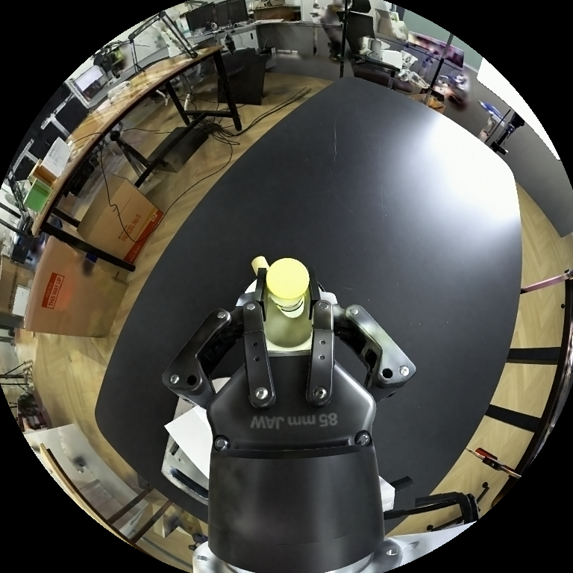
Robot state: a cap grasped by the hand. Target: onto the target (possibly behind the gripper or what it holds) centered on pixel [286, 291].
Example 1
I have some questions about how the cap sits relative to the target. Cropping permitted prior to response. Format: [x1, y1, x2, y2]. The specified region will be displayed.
[210, 240, 310, 340]
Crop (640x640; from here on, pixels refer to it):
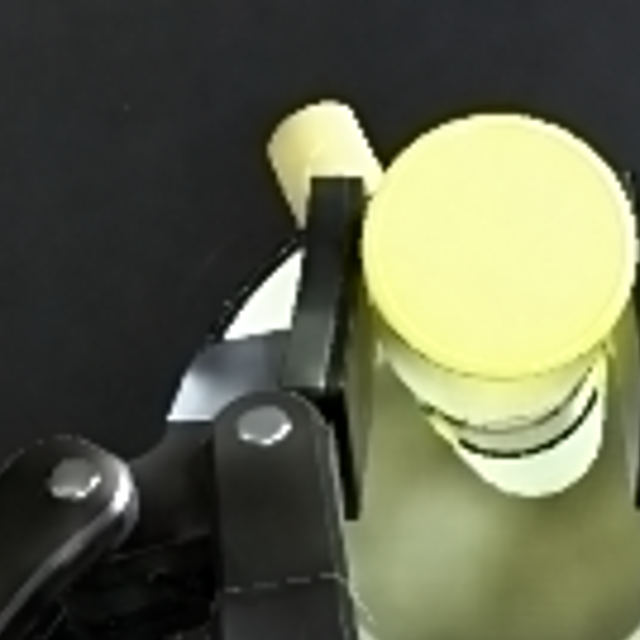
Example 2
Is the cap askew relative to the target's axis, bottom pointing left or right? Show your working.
Bottom at (490, 304)
20 mm back along its center line: (496, 264)
If it were straight, that would be at (478, 268)
The difference has a component of 18.2 px right
At about 8.72 px/mm, that's 18.2 / 8.72 = 2.1 mm
Its tail end leans asin(2.1 / 20) = 6° that way, so its bottom points left
Answer: Left
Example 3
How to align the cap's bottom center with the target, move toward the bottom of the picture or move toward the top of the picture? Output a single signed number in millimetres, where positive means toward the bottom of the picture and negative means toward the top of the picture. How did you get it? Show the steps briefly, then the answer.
Bottom at (490, 304), target at (495, 328)
Gap along the axis ≈ 3.3 mm
Pushed straight on, it lands at (492, 309)
Its miss has a component of 19.3 px toward the top of the picture
Scale that way ≈ 7.47 px/mm
Offset = 19.3 / 7.47 = 2.6 mm
Answer: +2.6
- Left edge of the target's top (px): (400, 329)
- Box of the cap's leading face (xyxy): [374, 193, 606, 419]
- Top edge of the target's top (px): (495, 236)
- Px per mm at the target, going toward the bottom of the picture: 7.5
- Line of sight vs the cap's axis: 13°
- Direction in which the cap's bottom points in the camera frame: [-0.04, 0.23, 0.97]
